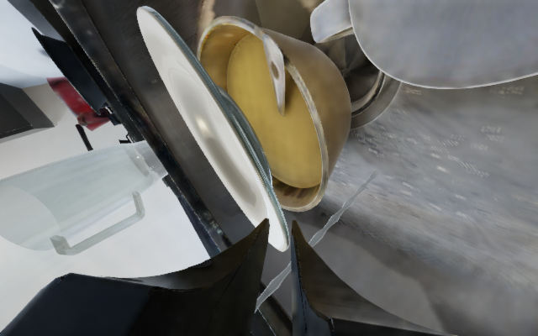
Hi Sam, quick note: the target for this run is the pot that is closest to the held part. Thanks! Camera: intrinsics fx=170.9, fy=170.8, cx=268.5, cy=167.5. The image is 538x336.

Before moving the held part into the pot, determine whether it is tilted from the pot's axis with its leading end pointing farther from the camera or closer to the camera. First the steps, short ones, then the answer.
If it were straight, the held part would be seen about 68° from end-on
It's seen about 75° from end-on
Its rear end leans 75 - 68 = 7° farther from the camera, so its leading end points closer to the camera
Answer: Closer
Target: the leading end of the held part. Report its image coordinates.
(238, 142)
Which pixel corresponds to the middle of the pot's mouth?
(248, 136)
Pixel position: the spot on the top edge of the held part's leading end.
(208, 88)
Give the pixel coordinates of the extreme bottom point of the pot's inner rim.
(286, 207)
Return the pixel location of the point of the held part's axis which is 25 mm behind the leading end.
(217, 153)
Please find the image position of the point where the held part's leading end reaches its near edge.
(257, 132)
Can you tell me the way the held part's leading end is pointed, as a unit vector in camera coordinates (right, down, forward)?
[0.79, -0.52, 0.33]
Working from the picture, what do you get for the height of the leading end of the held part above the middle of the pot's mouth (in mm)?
14.4 mm
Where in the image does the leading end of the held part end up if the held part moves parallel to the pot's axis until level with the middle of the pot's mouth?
(249, 136)
